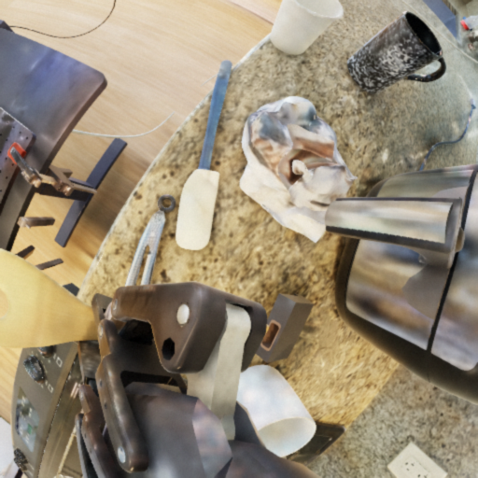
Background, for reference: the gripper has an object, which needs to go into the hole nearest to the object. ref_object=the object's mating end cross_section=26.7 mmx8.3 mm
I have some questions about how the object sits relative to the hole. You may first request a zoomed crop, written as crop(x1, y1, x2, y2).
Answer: crop(200, 280, 300, 380)
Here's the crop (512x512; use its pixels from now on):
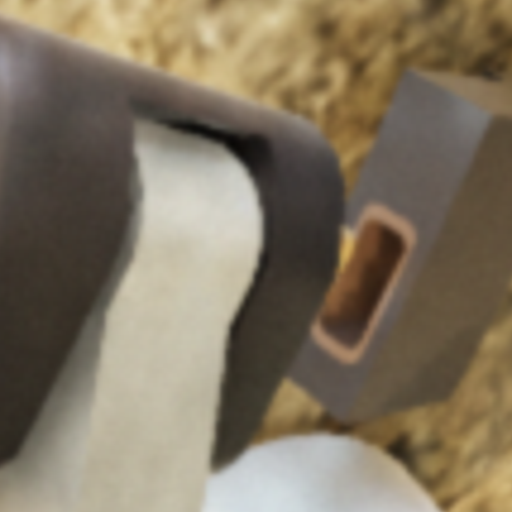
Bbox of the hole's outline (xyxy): [315, 212, 410, 355]
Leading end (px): (326, 273)
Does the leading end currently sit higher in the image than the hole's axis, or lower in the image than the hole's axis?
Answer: Higher
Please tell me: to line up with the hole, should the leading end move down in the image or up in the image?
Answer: Down
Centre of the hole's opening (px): (361, 284)
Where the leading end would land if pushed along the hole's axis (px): (351, 271)
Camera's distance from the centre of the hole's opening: 29.4 cm
